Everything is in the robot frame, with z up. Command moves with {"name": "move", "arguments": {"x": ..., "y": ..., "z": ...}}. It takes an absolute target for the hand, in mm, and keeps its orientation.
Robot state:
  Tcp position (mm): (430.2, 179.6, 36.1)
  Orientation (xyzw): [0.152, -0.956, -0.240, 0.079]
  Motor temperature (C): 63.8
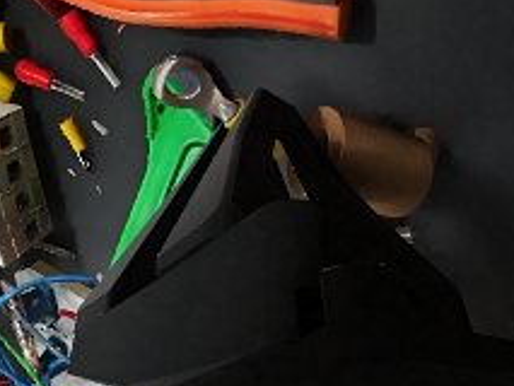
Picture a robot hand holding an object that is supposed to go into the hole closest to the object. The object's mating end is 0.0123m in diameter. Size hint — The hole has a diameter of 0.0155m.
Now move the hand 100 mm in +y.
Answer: {"name": "move", "arguments": {"x": 430.2, "y": 279.6, "z": 36.1}}
